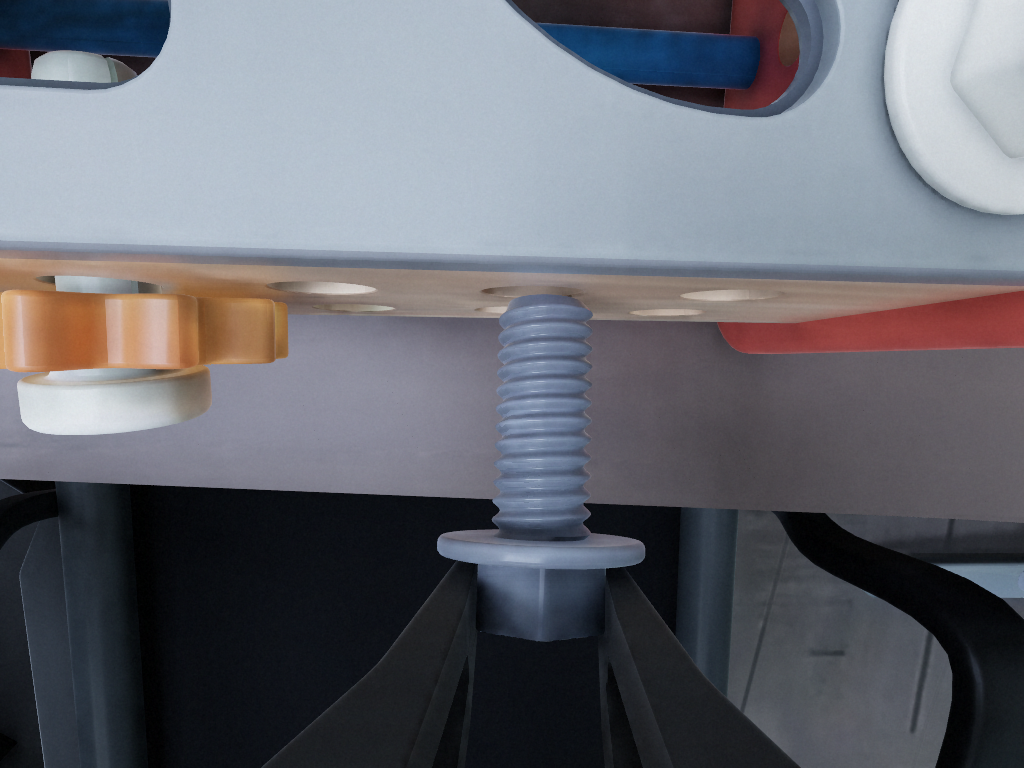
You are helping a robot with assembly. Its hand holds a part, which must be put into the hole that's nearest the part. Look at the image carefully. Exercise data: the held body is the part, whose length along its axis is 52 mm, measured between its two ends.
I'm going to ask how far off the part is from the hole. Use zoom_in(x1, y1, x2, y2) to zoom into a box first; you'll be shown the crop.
zoom_in(280, 190, 750, 660)
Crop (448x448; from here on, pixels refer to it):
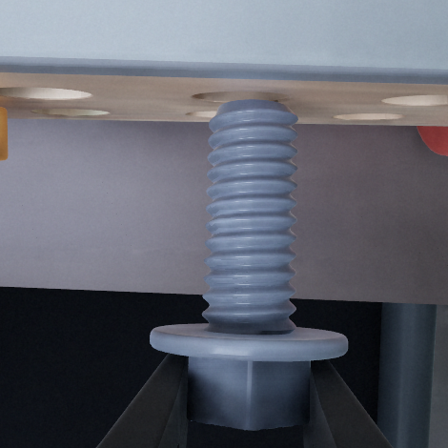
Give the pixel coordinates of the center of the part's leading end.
[256, 109]
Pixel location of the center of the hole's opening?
[240, 97]
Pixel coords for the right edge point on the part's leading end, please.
[297, 110]
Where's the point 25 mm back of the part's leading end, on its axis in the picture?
[253, 250]
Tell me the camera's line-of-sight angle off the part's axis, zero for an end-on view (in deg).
74
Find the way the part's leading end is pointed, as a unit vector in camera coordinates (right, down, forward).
[0.03, -0.99, 0.15]
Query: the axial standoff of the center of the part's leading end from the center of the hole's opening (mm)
2.2
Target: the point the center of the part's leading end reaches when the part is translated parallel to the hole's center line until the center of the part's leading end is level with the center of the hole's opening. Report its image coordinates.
[256, 97]
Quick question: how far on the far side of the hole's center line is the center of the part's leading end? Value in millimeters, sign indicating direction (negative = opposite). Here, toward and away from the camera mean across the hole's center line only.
0.0
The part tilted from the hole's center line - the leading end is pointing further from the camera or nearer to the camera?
Further
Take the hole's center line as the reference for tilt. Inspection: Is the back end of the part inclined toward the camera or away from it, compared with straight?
The back end is inclined 10° toward the camera.
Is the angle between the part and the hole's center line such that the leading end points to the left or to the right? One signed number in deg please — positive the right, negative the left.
1
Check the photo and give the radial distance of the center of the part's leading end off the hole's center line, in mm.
2.8
